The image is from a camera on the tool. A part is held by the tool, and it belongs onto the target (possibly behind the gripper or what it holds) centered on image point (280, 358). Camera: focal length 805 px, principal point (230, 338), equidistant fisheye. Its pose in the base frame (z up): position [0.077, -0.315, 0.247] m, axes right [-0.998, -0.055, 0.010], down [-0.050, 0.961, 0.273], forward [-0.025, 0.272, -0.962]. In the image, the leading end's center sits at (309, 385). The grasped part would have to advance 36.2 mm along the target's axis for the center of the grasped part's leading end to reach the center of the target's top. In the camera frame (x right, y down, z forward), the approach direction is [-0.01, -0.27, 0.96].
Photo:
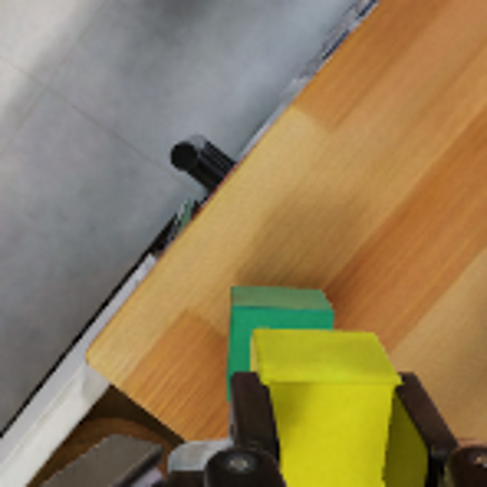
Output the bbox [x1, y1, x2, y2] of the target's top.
[226, 306, 335, 408]
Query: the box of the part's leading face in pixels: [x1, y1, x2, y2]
[244, 326, 375, 440]
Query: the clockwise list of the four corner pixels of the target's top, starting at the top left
(232, 306), (335, 311), (325, 408), (226, 403)
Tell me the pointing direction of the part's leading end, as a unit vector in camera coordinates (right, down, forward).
[-0.04, -0.36, 0.93]
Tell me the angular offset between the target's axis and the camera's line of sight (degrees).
18
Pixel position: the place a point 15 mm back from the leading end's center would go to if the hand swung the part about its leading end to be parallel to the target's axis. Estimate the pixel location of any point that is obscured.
(316, 407)
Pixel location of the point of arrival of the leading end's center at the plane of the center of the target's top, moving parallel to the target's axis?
(295, 343)
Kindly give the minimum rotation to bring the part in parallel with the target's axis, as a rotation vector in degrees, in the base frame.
[5, 2, 0]
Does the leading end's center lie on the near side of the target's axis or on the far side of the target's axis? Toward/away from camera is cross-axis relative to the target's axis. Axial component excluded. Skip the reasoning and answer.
near side
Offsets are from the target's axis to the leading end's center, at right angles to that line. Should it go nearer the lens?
No
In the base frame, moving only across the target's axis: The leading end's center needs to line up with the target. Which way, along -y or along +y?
+y
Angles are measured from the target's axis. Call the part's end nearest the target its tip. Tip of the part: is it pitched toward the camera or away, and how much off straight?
Toward, 6°
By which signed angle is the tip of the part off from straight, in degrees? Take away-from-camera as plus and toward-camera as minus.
-6°
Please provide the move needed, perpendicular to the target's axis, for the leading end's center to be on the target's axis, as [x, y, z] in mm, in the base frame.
[4.1, 4.6, 0.0]
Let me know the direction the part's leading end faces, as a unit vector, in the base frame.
[0.03, -0.09, -0.99]
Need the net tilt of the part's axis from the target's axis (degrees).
6
